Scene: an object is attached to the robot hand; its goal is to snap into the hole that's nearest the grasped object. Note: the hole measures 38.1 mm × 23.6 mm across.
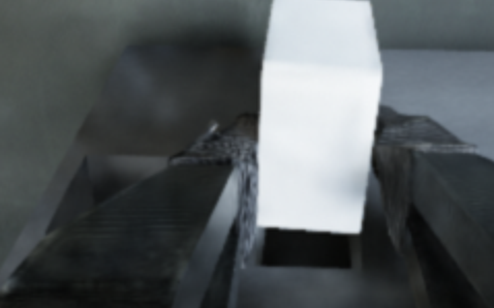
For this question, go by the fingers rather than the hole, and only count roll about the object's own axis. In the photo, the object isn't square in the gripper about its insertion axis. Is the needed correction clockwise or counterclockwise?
Counterclockwise

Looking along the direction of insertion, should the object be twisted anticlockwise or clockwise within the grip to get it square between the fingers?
anticlockwise

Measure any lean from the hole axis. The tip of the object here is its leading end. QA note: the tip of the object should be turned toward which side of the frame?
Right
